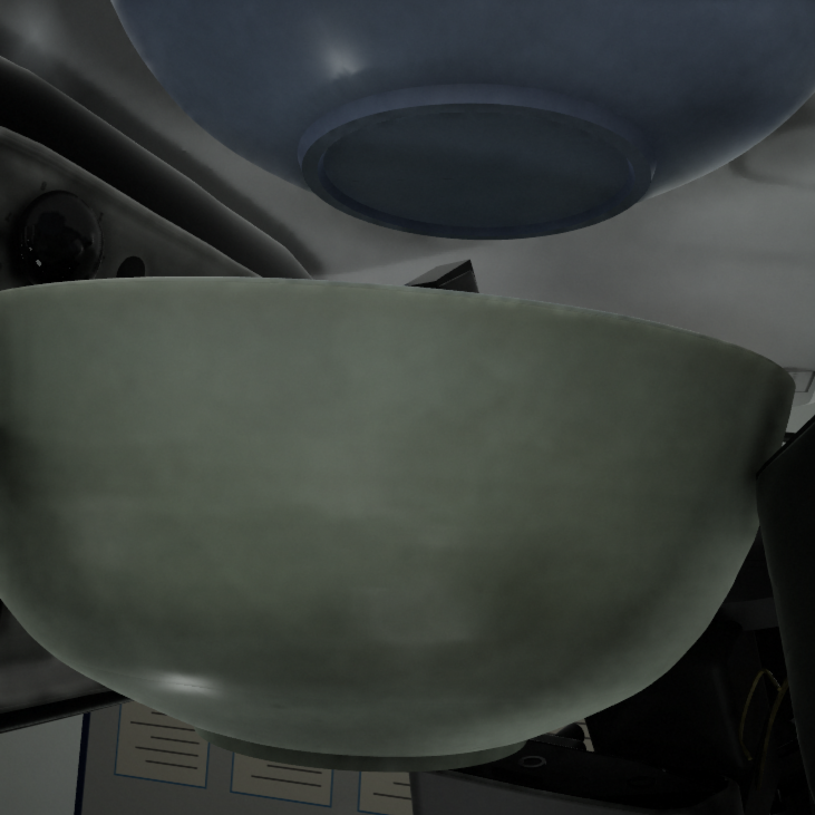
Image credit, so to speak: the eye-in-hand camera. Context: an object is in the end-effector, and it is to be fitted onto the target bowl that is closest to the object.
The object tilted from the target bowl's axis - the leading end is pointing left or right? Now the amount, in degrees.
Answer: 1° right
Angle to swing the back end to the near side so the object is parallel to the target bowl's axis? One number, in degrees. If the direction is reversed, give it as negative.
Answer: +1
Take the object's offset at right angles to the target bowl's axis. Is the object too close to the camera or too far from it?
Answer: Too far
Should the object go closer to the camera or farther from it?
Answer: Closer
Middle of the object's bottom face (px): (380, 377)
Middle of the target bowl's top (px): (474, 184)
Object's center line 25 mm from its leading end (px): (370, 525)
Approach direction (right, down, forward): [0.05, -0.99, 0.11]
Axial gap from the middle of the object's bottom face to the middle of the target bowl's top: 28 mm
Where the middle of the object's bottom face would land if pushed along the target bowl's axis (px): (388, 216)
